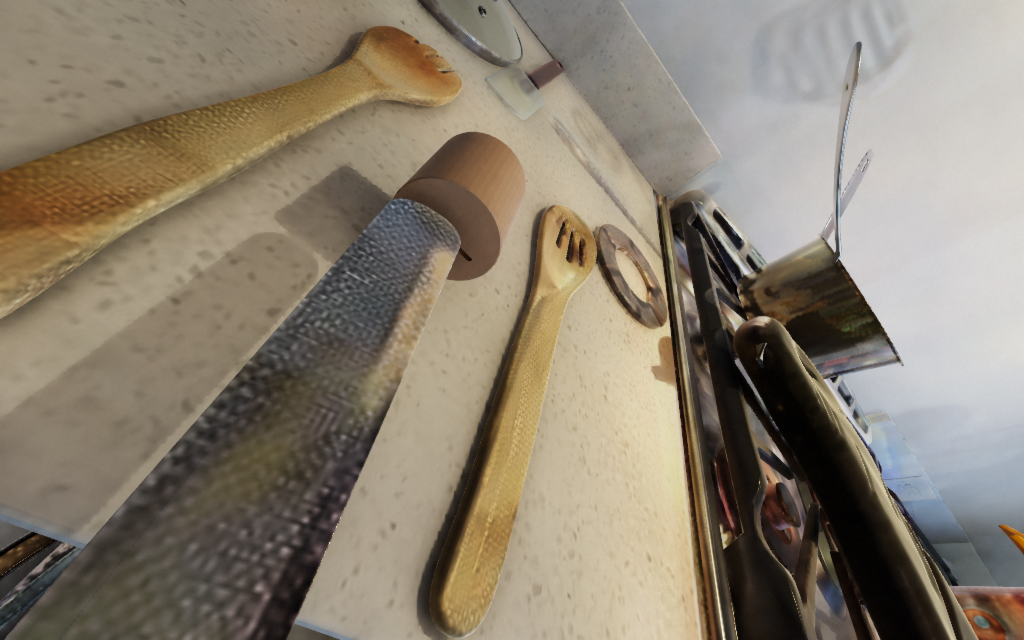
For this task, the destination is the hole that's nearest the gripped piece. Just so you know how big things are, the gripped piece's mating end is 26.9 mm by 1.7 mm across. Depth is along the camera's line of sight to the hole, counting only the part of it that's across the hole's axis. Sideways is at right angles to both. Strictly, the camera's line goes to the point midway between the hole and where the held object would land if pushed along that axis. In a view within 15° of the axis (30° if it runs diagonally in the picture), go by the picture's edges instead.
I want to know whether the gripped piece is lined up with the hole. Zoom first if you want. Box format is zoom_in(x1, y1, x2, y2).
zoom_in(140, 90, 560, 510)
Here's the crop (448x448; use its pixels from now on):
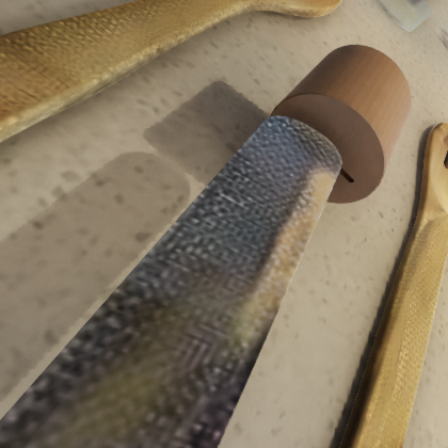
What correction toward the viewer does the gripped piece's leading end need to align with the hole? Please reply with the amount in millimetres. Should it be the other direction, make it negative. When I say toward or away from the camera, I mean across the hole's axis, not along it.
-7.9
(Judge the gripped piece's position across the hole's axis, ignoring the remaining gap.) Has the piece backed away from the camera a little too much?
No
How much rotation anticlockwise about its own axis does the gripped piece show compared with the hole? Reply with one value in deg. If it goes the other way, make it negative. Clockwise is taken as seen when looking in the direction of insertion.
+16
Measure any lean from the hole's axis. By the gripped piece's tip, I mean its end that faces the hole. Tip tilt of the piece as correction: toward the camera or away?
As correction, the tip should be tilted 5° toward the camera.
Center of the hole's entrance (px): (325, 154)
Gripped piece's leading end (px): (312, 129)
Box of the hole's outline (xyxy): [294, 124, 354, 181]
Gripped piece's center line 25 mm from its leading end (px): (288, 171)
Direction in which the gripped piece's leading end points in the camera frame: [0.11, -0.68, 0.72]
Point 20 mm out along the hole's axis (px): (303, 187)
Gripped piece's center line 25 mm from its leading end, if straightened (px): (279, 171)
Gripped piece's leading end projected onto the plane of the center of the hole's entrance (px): (316, 124)
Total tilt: 6°
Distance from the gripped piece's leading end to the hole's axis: 11.4 mm
